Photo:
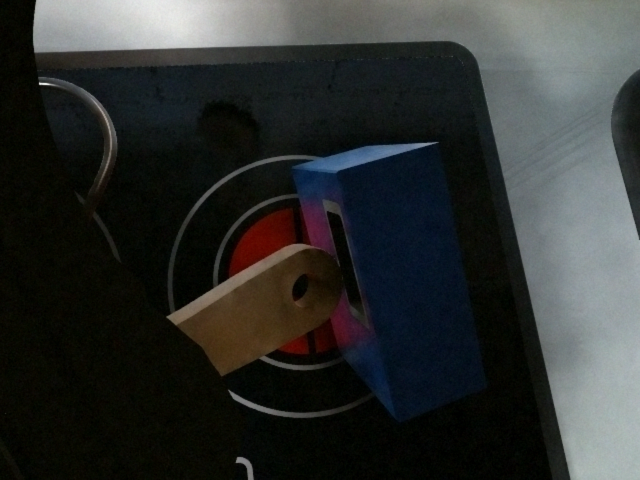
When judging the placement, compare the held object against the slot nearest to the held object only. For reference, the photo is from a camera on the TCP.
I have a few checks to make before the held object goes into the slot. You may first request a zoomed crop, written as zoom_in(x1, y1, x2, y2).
zoom_in(120, 150, 410, 440)
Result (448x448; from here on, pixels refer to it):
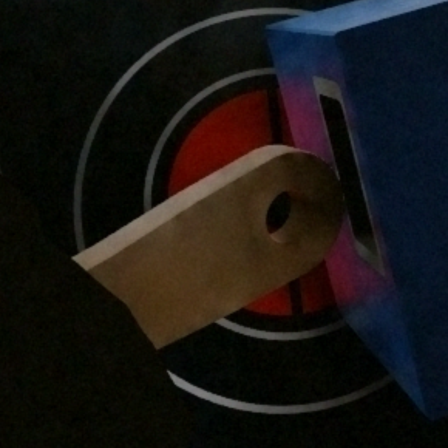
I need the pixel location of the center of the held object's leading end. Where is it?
(330, 184)
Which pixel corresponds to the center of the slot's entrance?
(348, 174)
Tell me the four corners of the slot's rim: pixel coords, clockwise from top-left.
(318, 93), (340, 101), (379, 259), (354, 238)
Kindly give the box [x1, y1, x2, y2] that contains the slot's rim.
[318, 93, 379, 259]
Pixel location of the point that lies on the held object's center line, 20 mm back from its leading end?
(230, 239)
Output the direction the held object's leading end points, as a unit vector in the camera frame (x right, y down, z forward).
[0.78, -0.40, 0.48]
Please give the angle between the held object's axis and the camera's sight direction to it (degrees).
62
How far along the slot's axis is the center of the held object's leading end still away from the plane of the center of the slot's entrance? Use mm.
2.7 mm
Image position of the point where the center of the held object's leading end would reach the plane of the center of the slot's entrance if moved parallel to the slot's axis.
(345, 179)
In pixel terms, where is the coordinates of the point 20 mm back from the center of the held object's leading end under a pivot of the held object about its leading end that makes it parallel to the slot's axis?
(214, 221)
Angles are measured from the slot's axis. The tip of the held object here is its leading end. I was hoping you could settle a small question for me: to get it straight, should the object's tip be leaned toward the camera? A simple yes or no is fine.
Yes
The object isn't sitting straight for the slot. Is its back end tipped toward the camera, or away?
Toward
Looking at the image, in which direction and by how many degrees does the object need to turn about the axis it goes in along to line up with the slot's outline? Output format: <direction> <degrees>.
counterclockwise 6
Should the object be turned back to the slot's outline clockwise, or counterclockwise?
counterclockwise
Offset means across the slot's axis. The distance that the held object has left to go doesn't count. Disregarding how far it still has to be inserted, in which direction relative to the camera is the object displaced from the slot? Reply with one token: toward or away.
away
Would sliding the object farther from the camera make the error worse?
Yes
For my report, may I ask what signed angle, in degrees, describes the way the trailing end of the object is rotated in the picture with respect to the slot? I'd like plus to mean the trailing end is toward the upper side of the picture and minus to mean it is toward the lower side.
-9°
